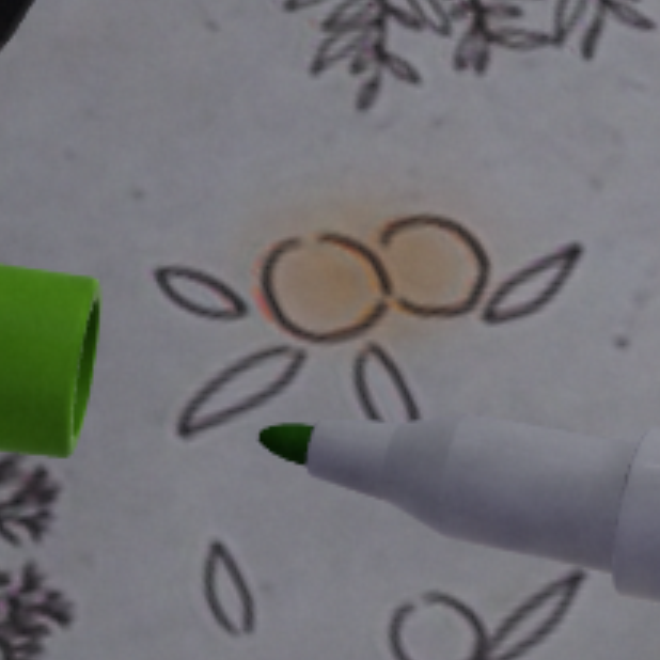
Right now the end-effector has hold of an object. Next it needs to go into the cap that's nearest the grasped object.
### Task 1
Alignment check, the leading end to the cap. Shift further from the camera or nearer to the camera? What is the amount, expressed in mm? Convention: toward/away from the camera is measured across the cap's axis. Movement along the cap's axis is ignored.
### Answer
Can't tell exactly from this view: somewhere between 1.0 mm nearer and 10.0 mm further. A closer look or another angle would help.
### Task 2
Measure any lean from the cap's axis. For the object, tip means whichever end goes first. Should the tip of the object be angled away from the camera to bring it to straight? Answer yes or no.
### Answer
no
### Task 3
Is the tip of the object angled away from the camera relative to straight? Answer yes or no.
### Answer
yes
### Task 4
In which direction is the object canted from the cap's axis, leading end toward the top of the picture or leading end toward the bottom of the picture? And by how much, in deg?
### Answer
4° up
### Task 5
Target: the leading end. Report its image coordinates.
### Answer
[258, 435]
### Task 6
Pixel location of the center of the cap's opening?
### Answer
[83, 368]
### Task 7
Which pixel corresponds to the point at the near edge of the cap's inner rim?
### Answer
[77, 367]
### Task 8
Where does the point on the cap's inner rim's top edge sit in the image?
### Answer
[93, 299]
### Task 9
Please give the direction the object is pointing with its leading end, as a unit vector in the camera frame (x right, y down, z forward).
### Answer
[-0.96, -0.18, 0.22]
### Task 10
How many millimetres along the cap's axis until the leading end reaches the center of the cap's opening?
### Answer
11.4 mm
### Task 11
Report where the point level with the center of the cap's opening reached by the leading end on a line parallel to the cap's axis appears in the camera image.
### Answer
[70, 410]
